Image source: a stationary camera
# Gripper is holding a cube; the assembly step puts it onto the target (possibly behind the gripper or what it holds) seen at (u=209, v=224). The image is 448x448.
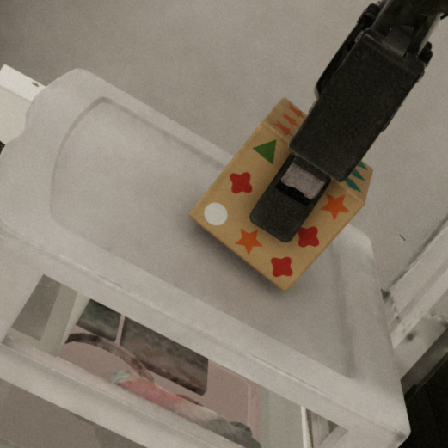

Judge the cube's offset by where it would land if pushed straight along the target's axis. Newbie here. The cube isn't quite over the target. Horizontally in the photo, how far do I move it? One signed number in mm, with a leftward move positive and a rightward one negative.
+18.1 mm
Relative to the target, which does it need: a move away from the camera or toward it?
toward
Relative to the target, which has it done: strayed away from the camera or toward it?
away
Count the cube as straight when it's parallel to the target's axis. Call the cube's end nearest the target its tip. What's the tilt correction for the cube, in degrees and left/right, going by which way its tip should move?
4.1° right
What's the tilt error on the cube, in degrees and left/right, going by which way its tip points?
4.1° left
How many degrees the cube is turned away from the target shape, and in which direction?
13.8° clockwise
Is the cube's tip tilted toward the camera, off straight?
Yes.
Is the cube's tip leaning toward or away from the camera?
It's leaning toward the camera.
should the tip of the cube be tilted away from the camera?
yes
